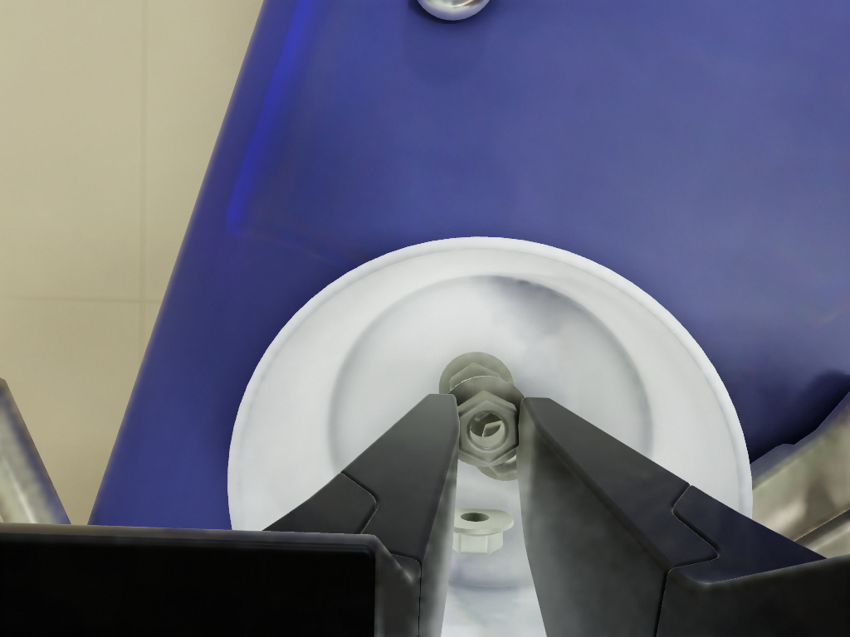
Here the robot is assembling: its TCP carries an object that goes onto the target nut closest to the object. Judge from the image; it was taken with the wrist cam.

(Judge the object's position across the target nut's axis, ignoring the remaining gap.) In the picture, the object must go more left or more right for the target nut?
More left
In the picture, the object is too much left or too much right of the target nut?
Too much right
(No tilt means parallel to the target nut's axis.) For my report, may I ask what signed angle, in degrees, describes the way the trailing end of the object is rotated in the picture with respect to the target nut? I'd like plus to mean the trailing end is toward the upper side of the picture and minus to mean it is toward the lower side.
-6.1°
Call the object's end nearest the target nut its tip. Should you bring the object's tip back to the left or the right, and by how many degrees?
The right, 5.9°
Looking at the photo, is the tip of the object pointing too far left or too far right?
It's pointing too far left.
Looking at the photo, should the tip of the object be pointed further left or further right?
It should be pointed further right.
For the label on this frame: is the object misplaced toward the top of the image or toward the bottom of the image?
Bottom
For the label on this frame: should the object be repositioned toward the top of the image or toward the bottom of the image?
Top
